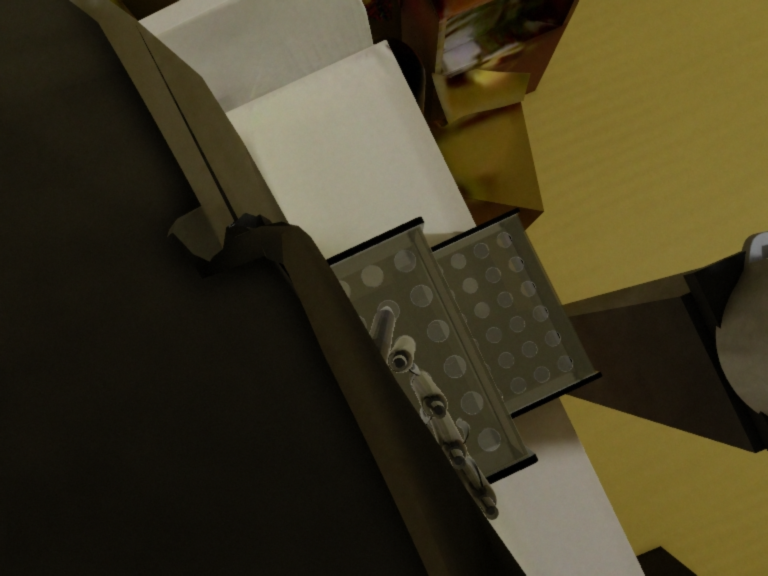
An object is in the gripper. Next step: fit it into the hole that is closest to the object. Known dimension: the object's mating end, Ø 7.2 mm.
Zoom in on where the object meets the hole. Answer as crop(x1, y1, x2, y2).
crop(350, 250, 450, 350)
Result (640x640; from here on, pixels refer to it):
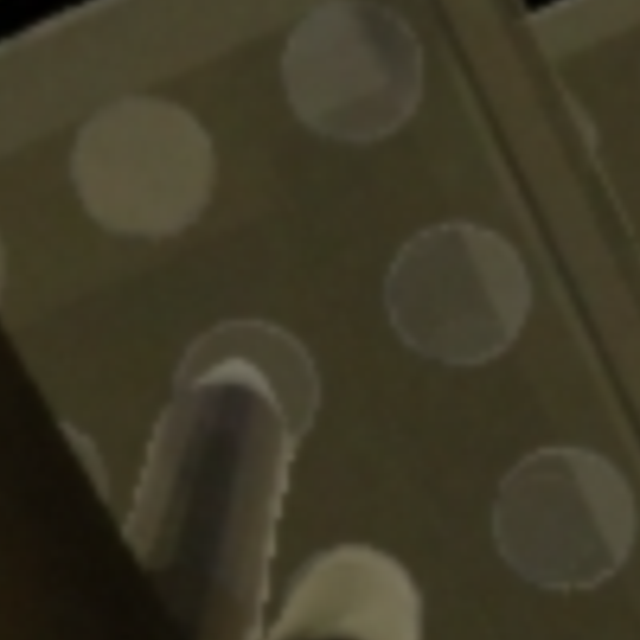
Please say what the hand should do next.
Tilt the object's rear end 2° right and 22° up in the image, pivoting on its lower end. Then guide it straight in.
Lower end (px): x=238, y=379
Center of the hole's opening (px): x=246, y=390
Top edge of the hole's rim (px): x=246, y=323
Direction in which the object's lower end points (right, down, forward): [0.08, -0.28, 0.96]
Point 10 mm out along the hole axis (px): x=242, y=383
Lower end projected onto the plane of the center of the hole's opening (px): x=243, y=386
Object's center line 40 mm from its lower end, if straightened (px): x=216, y=342
